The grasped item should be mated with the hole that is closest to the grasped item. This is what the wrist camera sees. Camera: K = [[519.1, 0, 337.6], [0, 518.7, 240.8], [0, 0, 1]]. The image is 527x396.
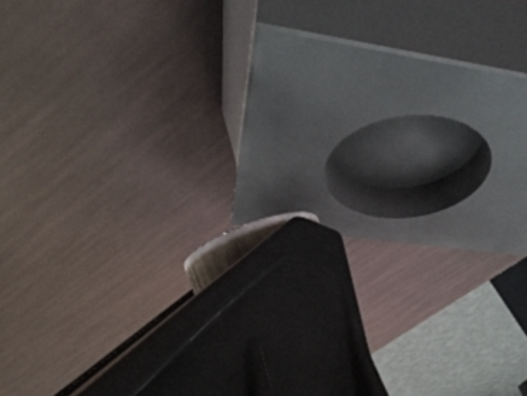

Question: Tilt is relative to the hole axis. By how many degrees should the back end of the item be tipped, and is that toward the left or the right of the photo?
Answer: 21°, toward the left.

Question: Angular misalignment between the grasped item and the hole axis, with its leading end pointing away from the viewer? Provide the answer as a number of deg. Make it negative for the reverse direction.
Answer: -18

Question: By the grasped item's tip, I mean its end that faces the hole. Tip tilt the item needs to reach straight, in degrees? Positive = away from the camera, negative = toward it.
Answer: +18°
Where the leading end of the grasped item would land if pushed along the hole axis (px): (255, 197)

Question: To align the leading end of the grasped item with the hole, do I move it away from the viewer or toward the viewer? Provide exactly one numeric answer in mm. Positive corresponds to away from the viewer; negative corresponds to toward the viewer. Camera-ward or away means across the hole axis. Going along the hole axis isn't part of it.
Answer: -7.9

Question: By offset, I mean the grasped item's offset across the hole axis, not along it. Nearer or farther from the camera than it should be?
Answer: farther
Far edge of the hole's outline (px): (397, 218)
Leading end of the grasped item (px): (252, 242)
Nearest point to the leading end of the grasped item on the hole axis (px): (411, 220)

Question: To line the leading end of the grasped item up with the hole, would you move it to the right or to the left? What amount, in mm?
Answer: Right, 33.7 mm

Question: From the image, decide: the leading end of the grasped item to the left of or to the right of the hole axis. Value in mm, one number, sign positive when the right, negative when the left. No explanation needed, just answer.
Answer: -33.7
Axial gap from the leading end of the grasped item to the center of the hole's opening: 12.1 mm
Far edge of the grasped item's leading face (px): (255, 258)
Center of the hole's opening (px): (406, 173)
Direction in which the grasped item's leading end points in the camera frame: [-0.38, -0.90, 0.20]
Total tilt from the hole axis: 27°
